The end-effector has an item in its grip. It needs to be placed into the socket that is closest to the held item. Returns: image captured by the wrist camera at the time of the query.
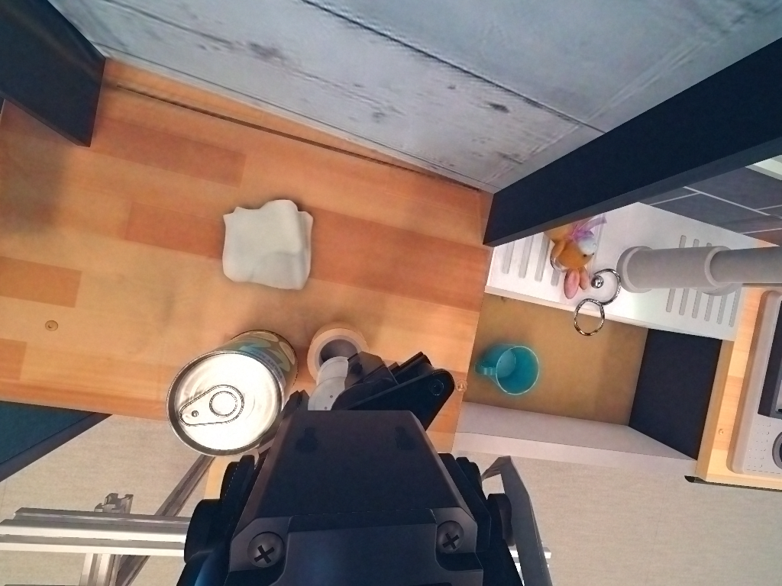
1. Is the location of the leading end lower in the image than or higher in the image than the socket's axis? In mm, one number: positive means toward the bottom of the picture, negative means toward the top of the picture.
6
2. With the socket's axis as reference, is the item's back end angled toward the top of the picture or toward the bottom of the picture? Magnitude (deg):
2 deg up
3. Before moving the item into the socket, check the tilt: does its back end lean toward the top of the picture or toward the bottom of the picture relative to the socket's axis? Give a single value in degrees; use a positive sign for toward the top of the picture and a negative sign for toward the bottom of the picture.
2
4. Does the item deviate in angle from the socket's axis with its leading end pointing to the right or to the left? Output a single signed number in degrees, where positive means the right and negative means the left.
1
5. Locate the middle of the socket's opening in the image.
[339, 358]
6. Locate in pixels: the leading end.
[339, 378]
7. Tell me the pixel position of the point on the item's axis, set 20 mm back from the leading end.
[339, 387]
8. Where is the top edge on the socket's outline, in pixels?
[338, 339]
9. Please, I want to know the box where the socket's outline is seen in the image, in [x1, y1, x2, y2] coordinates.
[318, 339, 359, 378]
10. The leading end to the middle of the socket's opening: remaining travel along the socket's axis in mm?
Hard to tell from nearly end-on: about 17 to 42 mm. A side view would help.
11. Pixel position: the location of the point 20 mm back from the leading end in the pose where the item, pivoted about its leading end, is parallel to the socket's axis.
[339, 388]
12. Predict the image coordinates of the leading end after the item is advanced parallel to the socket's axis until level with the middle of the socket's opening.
[338, 366]
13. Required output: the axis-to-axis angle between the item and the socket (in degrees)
2
